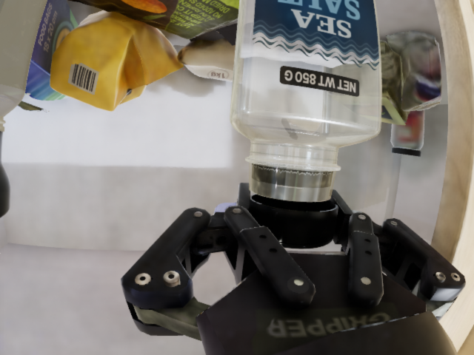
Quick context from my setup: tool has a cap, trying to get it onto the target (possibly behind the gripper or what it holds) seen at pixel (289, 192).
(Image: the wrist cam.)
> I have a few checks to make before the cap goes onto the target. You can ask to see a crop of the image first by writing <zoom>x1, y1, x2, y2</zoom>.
<zoom>190, 140, 370, 320</zoom>
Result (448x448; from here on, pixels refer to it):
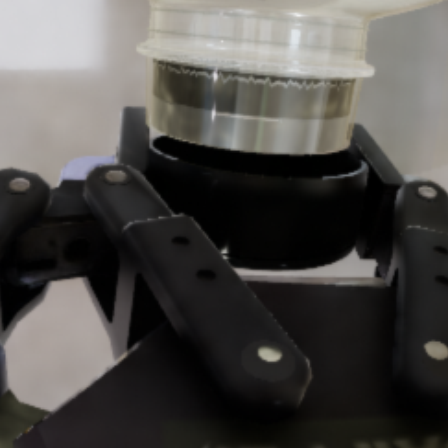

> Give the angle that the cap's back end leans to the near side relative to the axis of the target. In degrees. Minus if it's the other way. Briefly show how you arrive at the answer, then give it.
Leading end at (257, 151)
20 mm back along its center line: (247, 228)
If it were straight, that would be at (247, 228)
The difference has a component of 0.4 px to the near side
At about 1.3 px/mm, that's 0.4 / 1.3 = 0.3 mm
Its back end leans asin(0.3 / 20) = 1° that way, so its leading end points to the far side
=> +1
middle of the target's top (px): (248, 130)
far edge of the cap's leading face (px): (258, 133)
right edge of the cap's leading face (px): (367, 162)
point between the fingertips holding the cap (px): (240, 139)
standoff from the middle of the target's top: 5.2 mm
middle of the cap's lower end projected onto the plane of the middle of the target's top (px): (260, 129)
